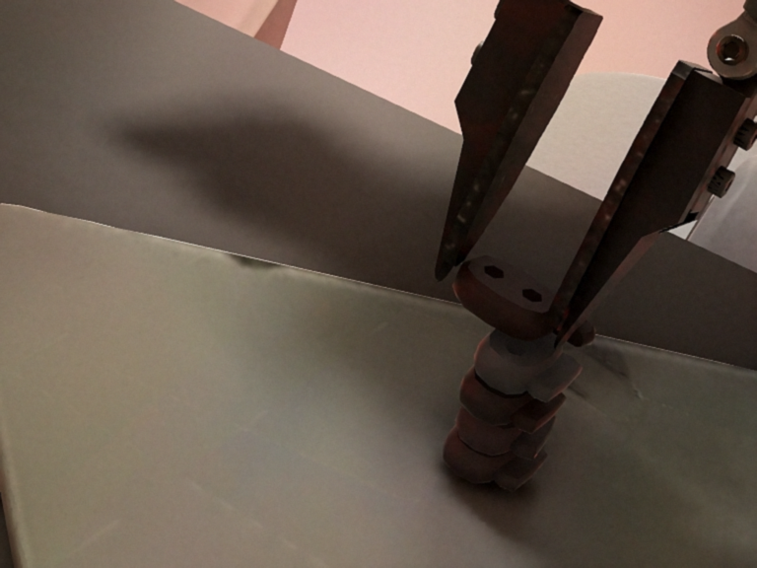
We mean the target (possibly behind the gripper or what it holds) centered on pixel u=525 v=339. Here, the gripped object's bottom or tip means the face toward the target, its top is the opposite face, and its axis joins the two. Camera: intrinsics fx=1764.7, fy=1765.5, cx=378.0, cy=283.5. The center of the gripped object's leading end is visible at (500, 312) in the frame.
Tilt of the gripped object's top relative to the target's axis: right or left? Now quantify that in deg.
left, 1.4°
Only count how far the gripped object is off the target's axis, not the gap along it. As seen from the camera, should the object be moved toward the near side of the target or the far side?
near
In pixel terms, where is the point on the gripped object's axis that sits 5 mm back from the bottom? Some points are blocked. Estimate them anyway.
(509, 292)
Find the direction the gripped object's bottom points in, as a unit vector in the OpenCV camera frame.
[-0.30, 0.78, 0.55]
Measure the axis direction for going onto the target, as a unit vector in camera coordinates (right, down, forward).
[-0.32, 0.77, 0.55]
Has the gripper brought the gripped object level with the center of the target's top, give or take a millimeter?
yes
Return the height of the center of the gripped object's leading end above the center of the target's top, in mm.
1 mm
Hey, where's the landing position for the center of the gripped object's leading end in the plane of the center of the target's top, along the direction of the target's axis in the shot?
(499, 314)
